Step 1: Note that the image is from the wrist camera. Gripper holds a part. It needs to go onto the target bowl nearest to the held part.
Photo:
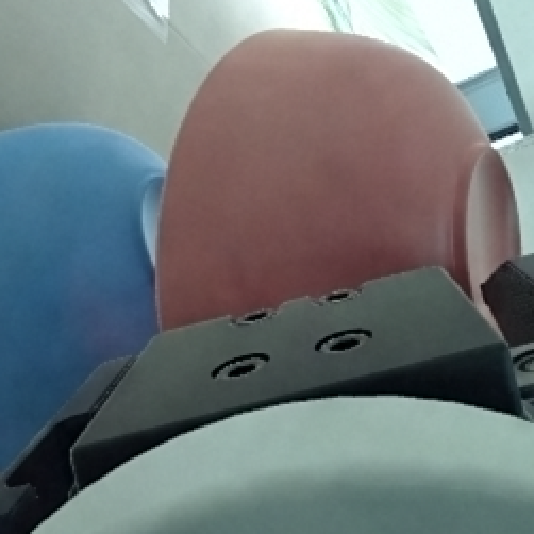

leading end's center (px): [308, 243]
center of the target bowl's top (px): [183, 241]
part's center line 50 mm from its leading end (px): [467, 244]
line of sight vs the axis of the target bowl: 63°
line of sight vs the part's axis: 59°
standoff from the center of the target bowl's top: 53 mm
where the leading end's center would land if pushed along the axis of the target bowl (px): [161, 300]
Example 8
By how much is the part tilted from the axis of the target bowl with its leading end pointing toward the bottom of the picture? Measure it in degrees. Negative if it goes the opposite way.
-17
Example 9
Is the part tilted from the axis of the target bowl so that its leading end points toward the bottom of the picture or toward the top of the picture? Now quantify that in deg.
up, 17°
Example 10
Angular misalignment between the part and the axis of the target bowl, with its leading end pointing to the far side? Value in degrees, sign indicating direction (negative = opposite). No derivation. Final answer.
16
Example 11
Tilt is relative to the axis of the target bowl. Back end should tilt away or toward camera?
away
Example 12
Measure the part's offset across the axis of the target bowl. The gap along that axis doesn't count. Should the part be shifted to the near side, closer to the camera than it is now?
No
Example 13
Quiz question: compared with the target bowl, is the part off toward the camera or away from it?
Toward it
